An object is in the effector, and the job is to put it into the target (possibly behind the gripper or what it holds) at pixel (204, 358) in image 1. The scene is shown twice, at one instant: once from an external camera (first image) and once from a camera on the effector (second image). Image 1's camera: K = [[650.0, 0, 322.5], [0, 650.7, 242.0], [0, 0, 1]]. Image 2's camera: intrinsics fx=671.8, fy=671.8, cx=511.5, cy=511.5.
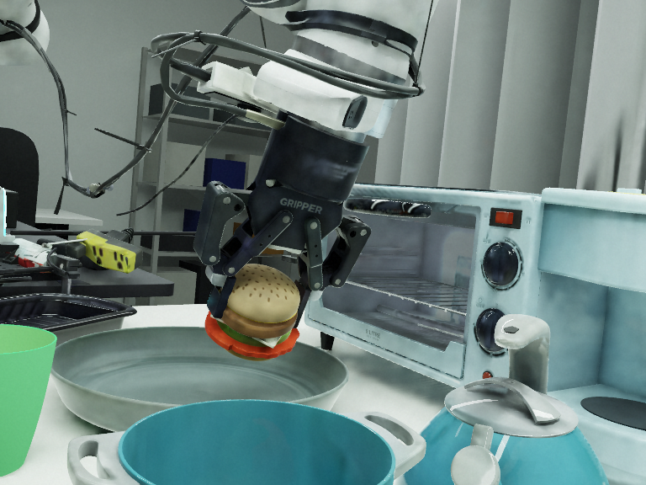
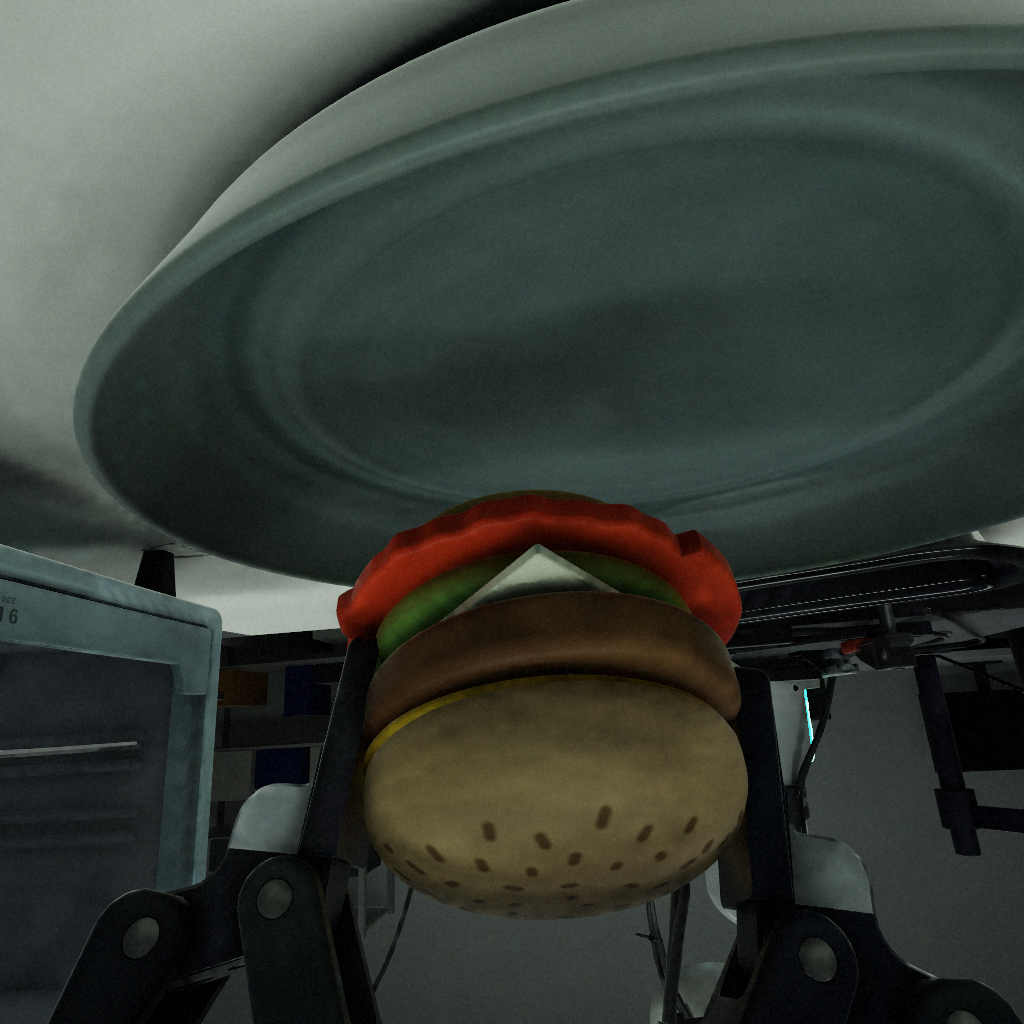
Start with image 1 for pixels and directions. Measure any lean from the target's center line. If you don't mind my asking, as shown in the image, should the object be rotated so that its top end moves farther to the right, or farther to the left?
Its top end should move 8° farther to the left.
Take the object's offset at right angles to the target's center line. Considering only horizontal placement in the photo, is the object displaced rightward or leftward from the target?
It's displaced rightward.
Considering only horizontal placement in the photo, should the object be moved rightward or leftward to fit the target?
It should be moved leftward.
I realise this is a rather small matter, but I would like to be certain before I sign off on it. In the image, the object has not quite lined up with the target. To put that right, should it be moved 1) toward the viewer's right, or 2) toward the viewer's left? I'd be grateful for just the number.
2
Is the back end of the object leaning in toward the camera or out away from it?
toward
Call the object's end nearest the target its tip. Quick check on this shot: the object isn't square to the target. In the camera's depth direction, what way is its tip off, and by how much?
Away from the camera, 24°
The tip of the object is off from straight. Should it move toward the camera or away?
toward
